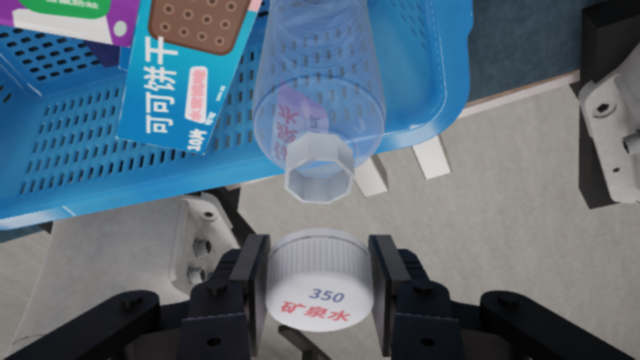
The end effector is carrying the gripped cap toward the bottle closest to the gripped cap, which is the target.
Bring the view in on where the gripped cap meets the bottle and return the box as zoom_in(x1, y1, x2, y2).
zoom_in(180, 90, 430, 340)
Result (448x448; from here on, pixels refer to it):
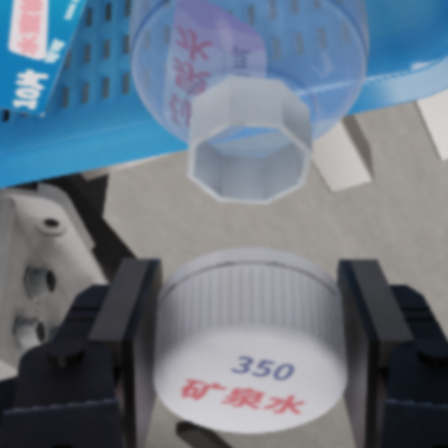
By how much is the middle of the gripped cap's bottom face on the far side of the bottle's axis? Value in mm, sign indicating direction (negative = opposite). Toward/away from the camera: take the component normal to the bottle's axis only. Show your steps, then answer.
Leading end at [249, 304], bottle at [249, 164]
Gap along the axis ≈ 36.0 mm
Pushed straight on, it lands at [248, 157]
Its miss has a component of 7.2 px towards the camera
Scale that way ≈ 3.2 px/mm
Offset = 7.2 / 3.2 = 2.2 mm
Answer: -2.2
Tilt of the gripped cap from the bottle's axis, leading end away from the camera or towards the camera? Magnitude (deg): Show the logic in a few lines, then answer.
Leading end at [249, 304]
10 mm back along its center line: [250, 352]
If it were straight, that would be at [250, 354]
The difference has a component of 1.8 px towards the camera
At about 2.93 px/mm, that's 1.8 / 2.93 = 0.6 mm
Its tail end leans asin(0.6 / 10) = 3° that way, so its leading end points away from the camera
Answer: Away, 3°
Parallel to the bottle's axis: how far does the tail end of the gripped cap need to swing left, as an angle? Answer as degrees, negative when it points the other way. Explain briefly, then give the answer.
Leading end at [249, 304]
10 mm back along its center line: [250, 352]
If it were straight, that would be at [250, 354]
The difference has a component of 0.2 px right
At about 5.82 px/mm, that's 0.2 / 5.82 = 0.0 mm
Its tail end leans asin(0.0 / 10) = 0° that way
Answer: 0
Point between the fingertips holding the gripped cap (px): [249, 321]
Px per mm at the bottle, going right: 4.7
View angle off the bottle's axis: 48°
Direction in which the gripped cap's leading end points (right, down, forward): [-0.01, -0.70, 0.72]
